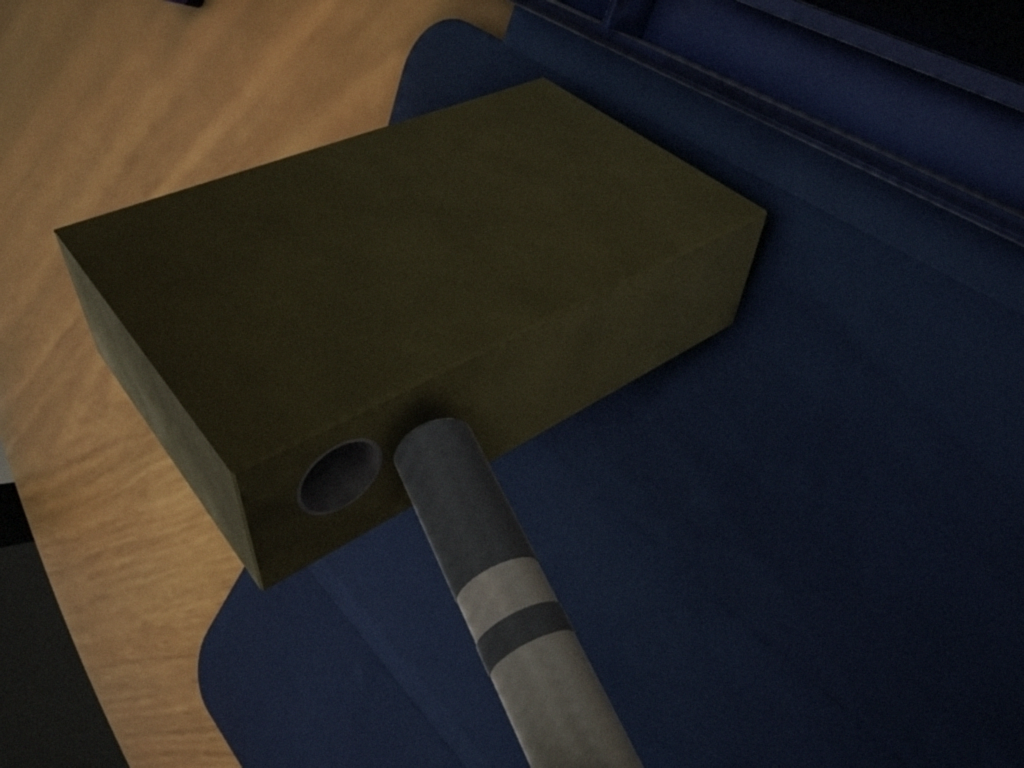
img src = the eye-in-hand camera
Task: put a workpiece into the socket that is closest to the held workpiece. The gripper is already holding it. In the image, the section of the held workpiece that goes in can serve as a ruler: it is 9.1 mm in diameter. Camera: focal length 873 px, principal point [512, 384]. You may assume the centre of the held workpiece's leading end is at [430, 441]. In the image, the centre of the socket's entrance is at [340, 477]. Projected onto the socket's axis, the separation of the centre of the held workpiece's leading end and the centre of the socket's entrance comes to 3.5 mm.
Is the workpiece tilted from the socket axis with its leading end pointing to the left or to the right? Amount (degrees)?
15° right
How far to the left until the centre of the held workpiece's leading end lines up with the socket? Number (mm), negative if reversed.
9.8
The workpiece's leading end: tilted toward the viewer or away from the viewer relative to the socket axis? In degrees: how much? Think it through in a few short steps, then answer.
If it were straight, the workpiece would be seen about 57° from end-on
It's seen about 59° from end-on
Its rear end leans 59 - 57 = 2° away from the viewer, so its leading end points toward the viewer
=> 2° toward
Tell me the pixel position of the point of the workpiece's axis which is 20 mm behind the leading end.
[506, 599]
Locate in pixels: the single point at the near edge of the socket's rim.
[321, 458]
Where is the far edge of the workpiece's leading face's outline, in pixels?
[443, 457]
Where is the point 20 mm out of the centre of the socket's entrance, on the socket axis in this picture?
[448, 606]
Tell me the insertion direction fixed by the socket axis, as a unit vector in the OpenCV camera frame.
[-0.63, -0.57, 0.53]
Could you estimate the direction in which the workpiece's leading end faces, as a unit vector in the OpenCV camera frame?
[-0.42, -0.74, 0.53]
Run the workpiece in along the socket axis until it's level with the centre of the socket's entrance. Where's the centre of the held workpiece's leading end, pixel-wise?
[412, 422]
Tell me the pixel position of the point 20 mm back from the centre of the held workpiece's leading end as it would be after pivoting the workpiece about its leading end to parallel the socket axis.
[548, 565]
